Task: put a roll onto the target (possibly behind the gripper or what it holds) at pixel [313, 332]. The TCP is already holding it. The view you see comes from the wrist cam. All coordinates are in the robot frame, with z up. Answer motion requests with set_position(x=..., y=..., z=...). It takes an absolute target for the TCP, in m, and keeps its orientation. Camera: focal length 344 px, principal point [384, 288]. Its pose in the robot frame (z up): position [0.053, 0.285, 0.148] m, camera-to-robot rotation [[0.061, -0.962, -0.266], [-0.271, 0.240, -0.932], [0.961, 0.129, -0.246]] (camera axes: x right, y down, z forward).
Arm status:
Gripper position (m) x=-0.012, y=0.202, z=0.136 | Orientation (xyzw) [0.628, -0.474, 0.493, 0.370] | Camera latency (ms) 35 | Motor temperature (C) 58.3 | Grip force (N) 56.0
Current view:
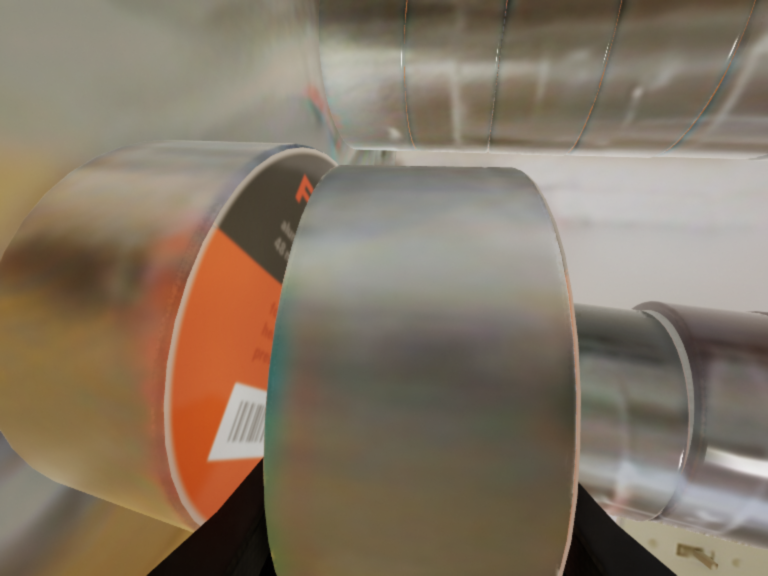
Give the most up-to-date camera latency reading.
35 ms

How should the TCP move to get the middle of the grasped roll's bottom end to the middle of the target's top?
set_position(x=-0.006, y=0.199, z=0.123)

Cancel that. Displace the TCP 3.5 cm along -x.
set_position(x=-0.047, y=0.202, z=0.136)
